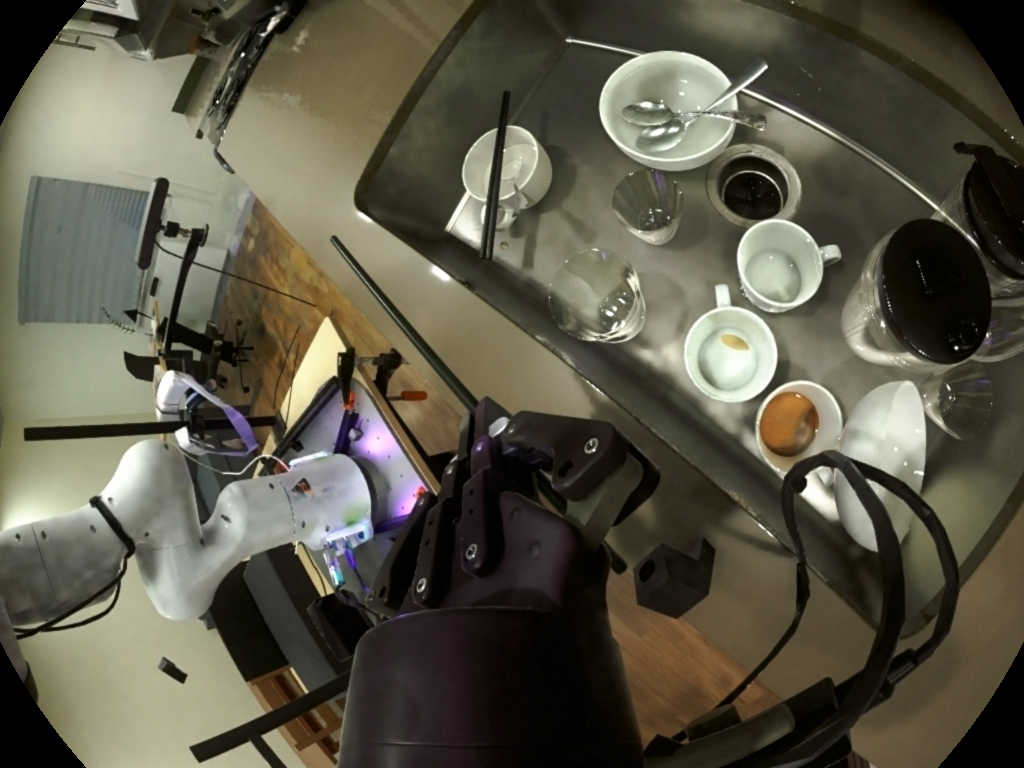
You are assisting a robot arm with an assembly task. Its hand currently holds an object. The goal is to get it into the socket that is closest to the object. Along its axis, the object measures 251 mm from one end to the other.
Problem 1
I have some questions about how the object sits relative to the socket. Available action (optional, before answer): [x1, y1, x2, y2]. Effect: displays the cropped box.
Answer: [580, 520, 680, 620]
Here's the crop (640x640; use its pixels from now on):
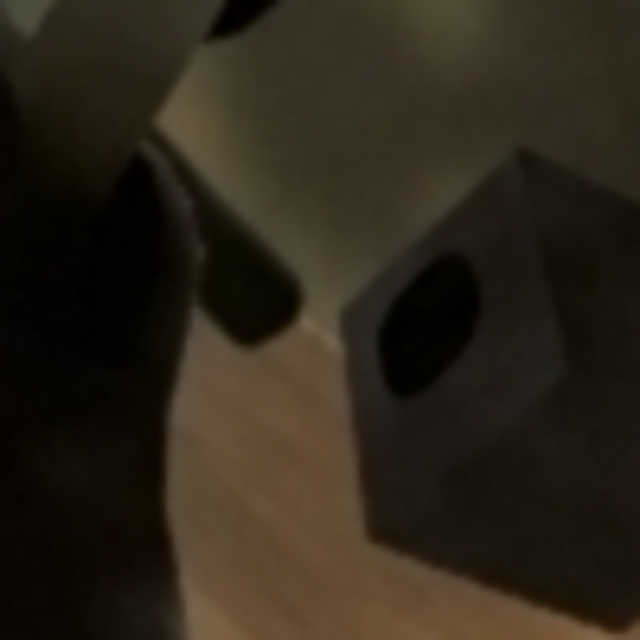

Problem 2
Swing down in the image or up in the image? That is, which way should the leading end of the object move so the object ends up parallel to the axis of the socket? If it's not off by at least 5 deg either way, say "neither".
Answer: Up

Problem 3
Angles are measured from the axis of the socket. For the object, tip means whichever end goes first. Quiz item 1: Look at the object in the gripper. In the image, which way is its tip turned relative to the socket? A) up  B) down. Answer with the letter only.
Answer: B

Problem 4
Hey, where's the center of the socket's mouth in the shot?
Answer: (428, 324)

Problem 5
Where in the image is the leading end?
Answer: (275, 320)

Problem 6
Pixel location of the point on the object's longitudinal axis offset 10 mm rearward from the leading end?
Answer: (207, 248)

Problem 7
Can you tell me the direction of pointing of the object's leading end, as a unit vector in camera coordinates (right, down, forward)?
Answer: [0.66, 0.75, -0.03]

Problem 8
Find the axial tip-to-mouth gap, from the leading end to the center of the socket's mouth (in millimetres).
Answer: 14.4

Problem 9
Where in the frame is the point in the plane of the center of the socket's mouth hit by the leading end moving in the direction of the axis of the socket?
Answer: (398, 374)

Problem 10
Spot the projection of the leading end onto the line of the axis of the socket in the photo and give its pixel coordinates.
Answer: (306, 268)
